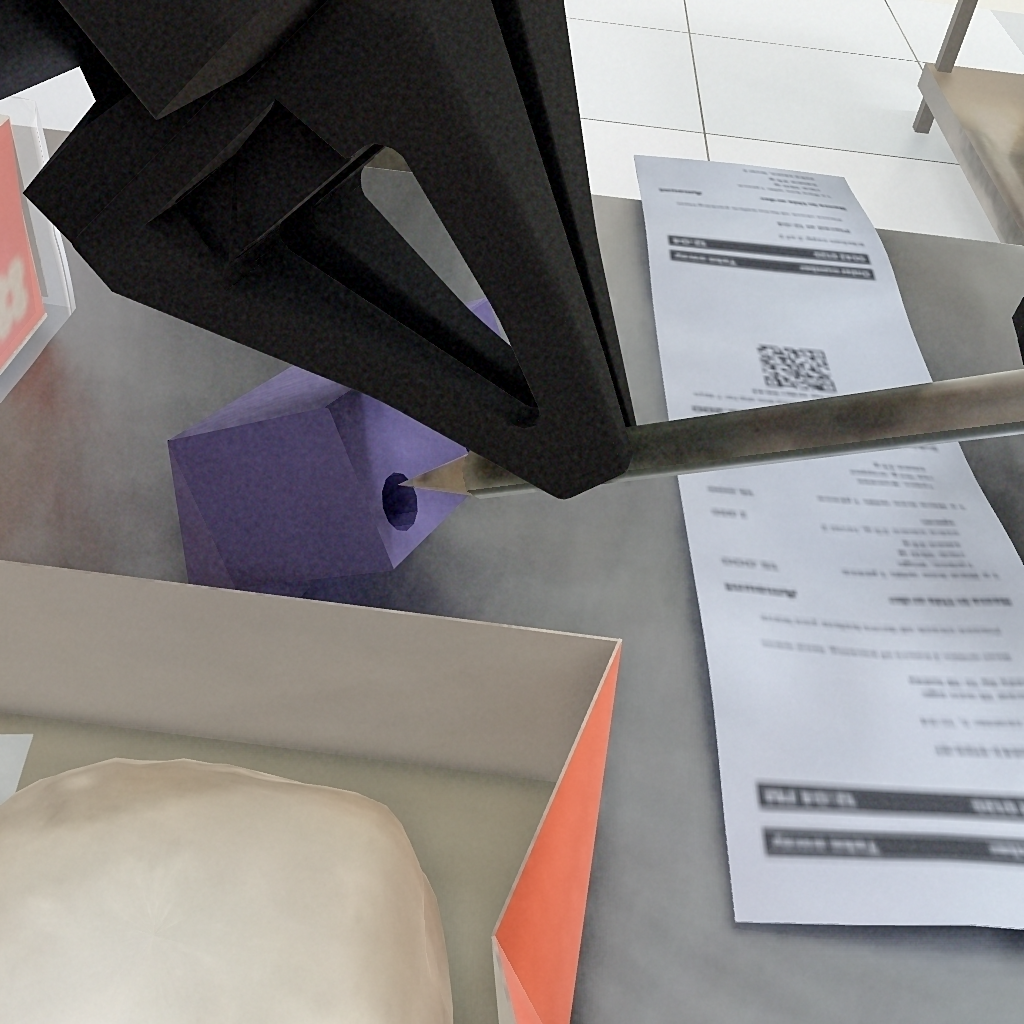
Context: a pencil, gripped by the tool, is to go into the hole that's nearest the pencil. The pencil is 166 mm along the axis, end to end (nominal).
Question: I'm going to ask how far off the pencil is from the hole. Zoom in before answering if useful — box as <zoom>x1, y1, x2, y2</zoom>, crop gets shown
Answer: <zoom>310, 340, 550, 580</zoom>
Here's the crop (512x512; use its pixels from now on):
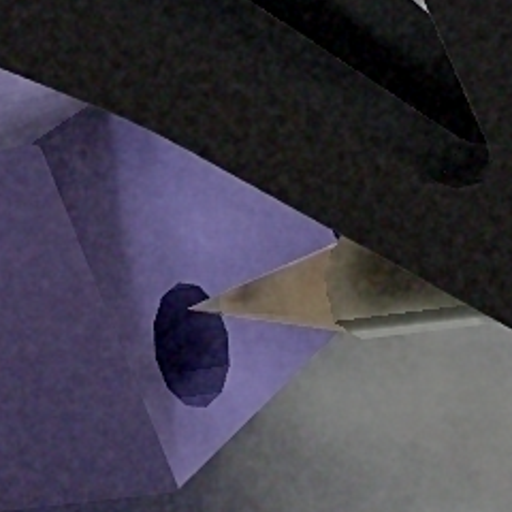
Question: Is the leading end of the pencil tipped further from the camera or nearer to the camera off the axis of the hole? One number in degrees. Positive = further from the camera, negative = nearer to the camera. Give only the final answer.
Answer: 0
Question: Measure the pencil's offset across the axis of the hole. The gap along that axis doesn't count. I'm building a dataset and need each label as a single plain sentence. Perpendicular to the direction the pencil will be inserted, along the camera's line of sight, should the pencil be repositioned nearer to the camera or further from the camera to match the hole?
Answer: It should be repositioned further from the camera.
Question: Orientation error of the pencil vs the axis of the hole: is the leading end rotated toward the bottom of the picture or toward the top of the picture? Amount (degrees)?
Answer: 1° up
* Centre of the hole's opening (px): (192, 345)
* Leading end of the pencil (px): (186, 309)
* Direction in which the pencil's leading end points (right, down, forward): [-0.86, 0.10, 0.50]
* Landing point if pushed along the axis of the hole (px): (175, 310)
